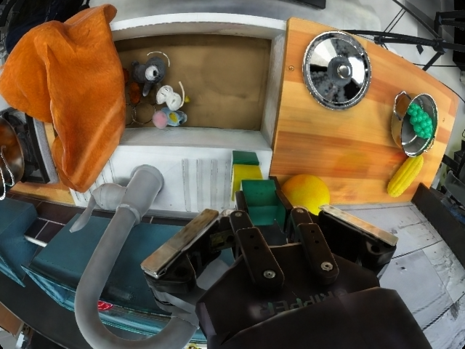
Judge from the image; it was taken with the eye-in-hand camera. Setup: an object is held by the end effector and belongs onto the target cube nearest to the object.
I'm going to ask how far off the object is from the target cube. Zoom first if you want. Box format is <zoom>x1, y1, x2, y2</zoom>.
<zoom>210, 130, 310, 230</zoom>
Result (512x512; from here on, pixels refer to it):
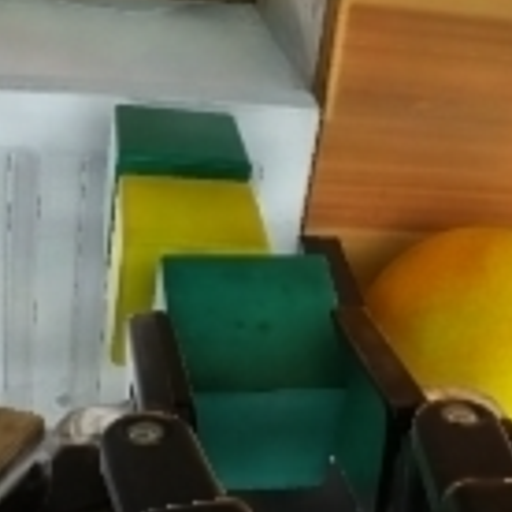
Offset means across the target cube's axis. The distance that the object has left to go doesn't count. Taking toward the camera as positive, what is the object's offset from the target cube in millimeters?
7 mm
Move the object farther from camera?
Yes
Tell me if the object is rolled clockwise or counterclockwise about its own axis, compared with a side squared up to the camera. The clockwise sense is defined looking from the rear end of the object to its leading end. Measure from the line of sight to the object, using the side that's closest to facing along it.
Clockwise
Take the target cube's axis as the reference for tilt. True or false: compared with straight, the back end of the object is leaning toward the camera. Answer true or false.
false
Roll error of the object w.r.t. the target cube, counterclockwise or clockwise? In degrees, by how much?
2° counterclockwise
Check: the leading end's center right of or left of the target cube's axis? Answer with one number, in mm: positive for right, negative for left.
8
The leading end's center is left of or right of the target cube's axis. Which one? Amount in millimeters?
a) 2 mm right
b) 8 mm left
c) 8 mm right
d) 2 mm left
c
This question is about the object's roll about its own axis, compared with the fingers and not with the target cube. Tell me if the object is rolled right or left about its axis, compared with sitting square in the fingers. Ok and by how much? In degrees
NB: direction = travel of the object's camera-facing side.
2° right
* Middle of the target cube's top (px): (189, 312)
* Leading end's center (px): (232, 310)
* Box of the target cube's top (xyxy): [110, 243, 274, 374]
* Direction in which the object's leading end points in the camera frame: [-0.05, -0.69, 0.72]
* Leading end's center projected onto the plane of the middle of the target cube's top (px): (224, 274)
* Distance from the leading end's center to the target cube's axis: 11 mm
